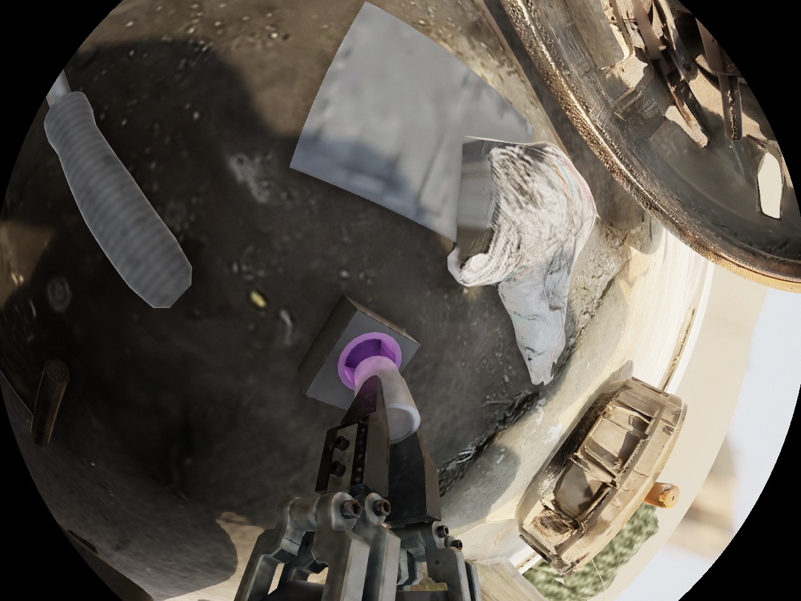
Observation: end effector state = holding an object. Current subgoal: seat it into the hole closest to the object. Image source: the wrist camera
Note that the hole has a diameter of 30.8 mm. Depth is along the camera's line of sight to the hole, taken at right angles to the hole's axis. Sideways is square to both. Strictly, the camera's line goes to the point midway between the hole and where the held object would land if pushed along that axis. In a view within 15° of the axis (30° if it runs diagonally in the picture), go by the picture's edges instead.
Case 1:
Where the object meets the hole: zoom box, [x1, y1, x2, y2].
[290, 310, 450, 470]
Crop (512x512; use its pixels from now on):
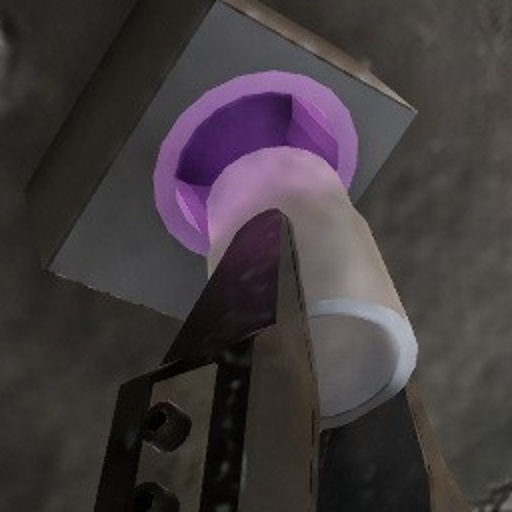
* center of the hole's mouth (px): [259, 171]
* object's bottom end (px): [275, 204]
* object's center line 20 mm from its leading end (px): [296, 278]
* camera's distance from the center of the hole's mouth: 16.1 cm
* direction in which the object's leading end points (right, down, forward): [-0.24, -0.36, 0.90]
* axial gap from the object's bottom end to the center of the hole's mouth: 6.9 mm
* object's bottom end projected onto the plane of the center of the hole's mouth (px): [261, 185]
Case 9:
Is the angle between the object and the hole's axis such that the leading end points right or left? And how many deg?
12 degrees right
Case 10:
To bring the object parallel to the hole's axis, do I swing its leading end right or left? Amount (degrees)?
12 degrees left
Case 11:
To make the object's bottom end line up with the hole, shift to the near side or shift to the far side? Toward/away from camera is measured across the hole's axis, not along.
near side
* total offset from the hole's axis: 3.0 mm
